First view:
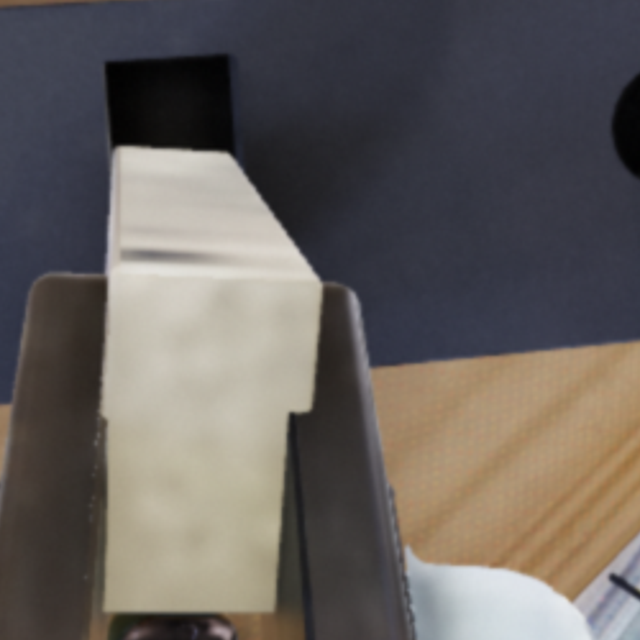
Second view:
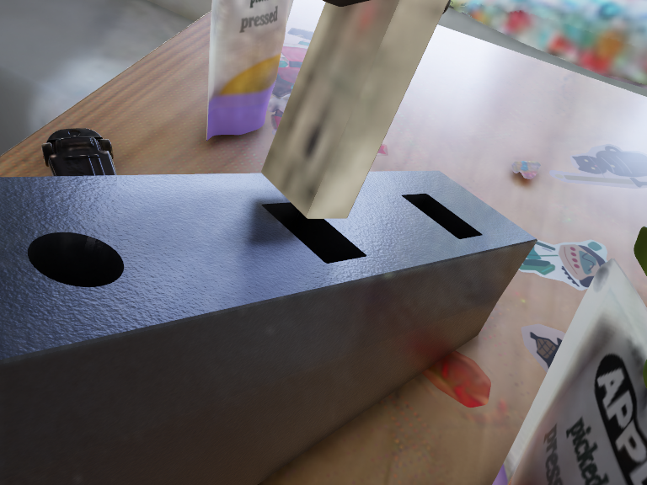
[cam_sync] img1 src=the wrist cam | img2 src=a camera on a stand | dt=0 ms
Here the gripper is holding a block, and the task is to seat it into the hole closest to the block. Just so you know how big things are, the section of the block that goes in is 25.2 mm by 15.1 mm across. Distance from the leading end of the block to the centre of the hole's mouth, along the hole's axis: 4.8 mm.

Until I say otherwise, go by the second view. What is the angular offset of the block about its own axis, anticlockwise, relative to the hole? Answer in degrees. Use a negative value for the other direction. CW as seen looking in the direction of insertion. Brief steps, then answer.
Across its leading end, its midline runs from [282, 195] to [322, 196]
Matched to the hole, that would run from [284, 197] to [320, 194]
So it's rolled about 8° clockwise
Final answer: -8
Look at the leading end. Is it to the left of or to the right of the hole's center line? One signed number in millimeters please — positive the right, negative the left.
-6.8
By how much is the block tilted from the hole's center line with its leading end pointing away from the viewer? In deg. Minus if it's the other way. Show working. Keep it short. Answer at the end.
If it were straight, the block would be seen about 67° from end-on
It's seen about 68° from end-on
Its tail end leans 68 - 67 = 1° away from the viewer, so its leading end points toward the viewer
Final answer: -1
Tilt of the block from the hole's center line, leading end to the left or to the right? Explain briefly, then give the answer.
Leading end at [303, 195]
50 mm back along its center line: [372, 24]
If it were straight, that would be at [377, 27]
The difference has a component of 5.5 px to the left
At about 4.01 px/mm, that's 5.5 / 4.01 = 1.4 mm
Its tail end leans asin(1.4 / 50) = 2° that way, so its leading end points to the right
Final answer: Right
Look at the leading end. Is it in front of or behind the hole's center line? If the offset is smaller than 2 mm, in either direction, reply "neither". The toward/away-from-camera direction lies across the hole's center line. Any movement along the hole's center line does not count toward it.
Behind
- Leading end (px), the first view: [166, 244]
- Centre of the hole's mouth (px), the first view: [177, 162]
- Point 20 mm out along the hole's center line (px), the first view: [183, 181]
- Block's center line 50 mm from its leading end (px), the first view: [188, 355]
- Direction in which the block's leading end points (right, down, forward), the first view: [-0.16, -0.12, 0.98]
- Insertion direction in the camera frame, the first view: [-0.14, -0.10, 0.99]
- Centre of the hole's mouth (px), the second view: [314, 230]
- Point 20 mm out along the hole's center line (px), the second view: [343, 168]
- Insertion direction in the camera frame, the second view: [-0.39, 0.81, 0.44]
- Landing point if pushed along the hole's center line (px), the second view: [296, 209]
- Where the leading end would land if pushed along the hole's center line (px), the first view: [165, 237]
